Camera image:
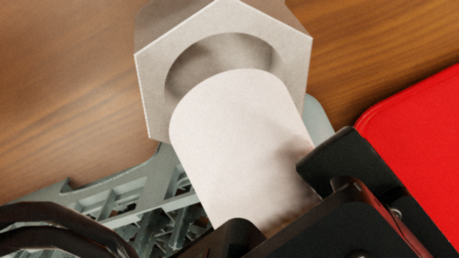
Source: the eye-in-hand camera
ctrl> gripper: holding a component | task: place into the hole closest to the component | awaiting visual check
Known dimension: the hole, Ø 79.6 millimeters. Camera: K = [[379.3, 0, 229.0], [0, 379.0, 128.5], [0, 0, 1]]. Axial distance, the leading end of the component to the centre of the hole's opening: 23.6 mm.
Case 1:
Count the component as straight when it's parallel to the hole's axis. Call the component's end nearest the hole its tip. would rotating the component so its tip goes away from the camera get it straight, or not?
yes
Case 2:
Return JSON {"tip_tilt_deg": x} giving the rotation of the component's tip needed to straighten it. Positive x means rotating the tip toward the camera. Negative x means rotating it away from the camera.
{"tip_tilt_deg": -8}
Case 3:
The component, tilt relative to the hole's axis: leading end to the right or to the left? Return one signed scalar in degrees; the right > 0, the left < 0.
-6
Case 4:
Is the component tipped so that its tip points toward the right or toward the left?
Its tip points toward the left.
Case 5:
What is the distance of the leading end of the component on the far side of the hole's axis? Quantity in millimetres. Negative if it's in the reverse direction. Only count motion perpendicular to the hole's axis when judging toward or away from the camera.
6
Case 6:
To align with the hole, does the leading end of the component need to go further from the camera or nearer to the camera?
nearer
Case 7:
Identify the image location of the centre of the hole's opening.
(227, 91)
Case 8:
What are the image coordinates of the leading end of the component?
(231, 120)
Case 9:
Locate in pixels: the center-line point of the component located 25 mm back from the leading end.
(245, 150)
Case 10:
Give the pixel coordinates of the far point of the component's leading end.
(242, 158)
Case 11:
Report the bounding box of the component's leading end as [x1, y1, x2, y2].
[168, 67, 289, 164]
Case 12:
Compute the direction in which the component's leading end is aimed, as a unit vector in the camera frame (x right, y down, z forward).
[-0.32, -0.67, 0.67]
